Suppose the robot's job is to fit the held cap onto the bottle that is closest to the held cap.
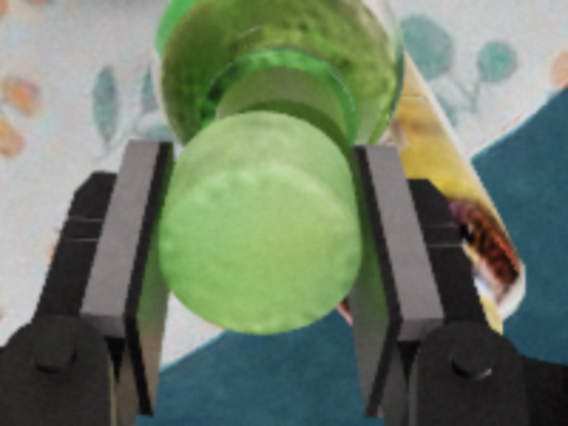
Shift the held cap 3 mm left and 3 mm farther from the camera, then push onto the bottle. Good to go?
Not yet. That move goes the wrong way. Move the held cap 3 mm right and 3 mm farther from the camera. Then slide it straight on.
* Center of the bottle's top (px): (279, 166)
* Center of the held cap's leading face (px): (261, 195)
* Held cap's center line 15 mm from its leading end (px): (259, 248)
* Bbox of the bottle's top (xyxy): [207, 99, 351, 227]
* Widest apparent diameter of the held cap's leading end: 183 px
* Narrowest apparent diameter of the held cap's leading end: 158 px
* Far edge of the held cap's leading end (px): (262, 270)
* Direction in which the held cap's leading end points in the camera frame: [0.00, -0.33, 0.95]
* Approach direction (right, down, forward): [-0.01, -0.34, 0.94]
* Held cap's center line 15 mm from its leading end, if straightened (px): (260, 249)
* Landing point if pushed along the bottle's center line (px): (263, 153)
